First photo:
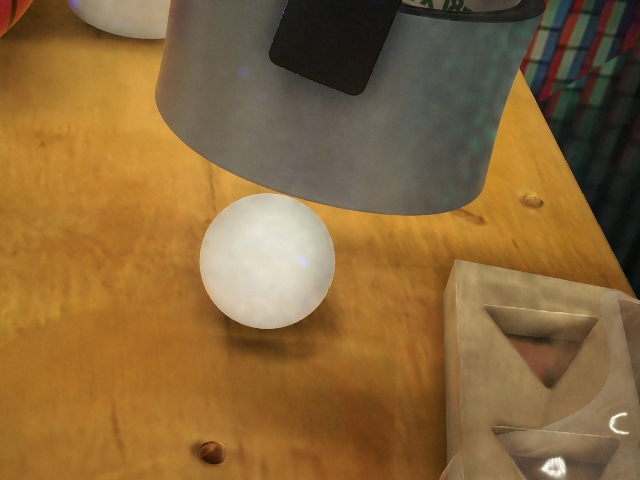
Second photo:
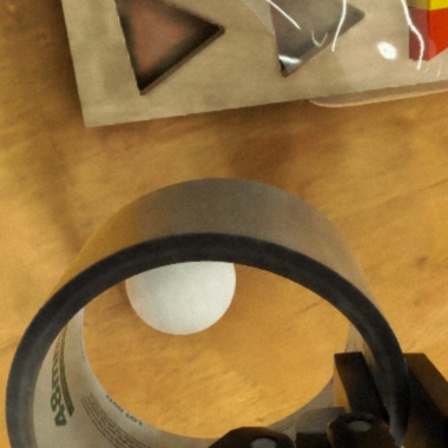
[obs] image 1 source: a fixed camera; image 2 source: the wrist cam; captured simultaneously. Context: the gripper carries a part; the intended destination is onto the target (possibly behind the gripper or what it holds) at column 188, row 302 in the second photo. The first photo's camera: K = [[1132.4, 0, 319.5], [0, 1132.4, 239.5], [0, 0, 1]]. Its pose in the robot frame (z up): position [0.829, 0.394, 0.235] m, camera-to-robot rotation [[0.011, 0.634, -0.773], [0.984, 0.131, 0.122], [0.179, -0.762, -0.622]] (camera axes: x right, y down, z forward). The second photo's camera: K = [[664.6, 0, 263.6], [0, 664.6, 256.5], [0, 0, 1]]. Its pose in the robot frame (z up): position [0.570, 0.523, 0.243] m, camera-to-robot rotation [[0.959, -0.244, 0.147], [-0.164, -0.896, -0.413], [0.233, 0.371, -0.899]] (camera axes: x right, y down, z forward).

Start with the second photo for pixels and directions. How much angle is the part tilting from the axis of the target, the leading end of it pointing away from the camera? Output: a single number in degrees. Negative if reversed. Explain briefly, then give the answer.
Leading end at [214, 325]
30 mm back along its center line: [208, 377]
If it were straight, that would be at [233, 380]
The difference has a component of 9.0 px towards the camera
At about 3.33 px/mm, that's 9.0 / 3.33 = 2.7 mm
Its tail end leans asin(2.7 / 30) = 5° that way, so its leading end points away from the camera
Answer: +5
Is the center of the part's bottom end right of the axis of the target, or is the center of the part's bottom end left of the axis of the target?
Right
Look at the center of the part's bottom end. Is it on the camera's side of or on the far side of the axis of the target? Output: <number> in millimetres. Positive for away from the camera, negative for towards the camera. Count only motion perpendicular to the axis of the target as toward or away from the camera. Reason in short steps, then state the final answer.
The second photo: leading end at [214, 325], target at [188, 302]
The first photo: leading end at [322, 130], target at [277, 209]
Let g be the gap along the axis, d the offset away from the second photo's camera, and s the offset to the right in the second photo
s ≈ 5.7 mm
In the second photo it looks 8.6 mm out along the axis: 0.45 g + 0.89 d - 0.02 s = 8.6
In the first photo it looks 22.8 mm out along the axis: 0.79 g - 0.11 d - 0.6 s = 22.8
Solving: g = 32.3 mm, d = -6.5 mm
Answer: -6.5
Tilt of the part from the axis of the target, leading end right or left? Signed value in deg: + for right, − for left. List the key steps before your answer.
Leading end at [214, 325]
30 mm back along its center line: [208, 377]
If it were straight, that would be at [233, 380]
The difference has a component of 23.3 px left
At about 3.99 px/mm, that's 23.3 / 3.99 = 5.8 mm
Its tail end leans asin(5.8 / 30) = 11° that way, so its leading end points right
Answer: +11
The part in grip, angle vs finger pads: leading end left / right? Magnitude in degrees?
0°
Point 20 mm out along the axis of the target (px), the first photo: [289, 152]
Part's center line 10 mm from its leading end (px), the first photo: [331, 95]
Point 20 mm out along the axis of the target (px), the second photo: [196, 330]
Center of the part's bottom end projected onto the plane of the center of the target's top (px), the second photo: [198, 281]
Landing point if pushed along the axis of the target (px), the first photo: [301, 224]
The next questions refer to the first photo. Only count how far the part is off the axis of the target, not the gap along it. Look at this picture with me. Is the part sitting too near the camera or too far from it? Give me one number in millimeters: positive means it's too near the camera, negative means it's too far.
+4.3 mm
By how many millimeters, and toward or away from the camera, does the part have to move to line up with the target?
4.3 mm away from the camera.
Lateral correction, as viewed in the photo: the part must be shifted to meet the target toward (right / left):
Left
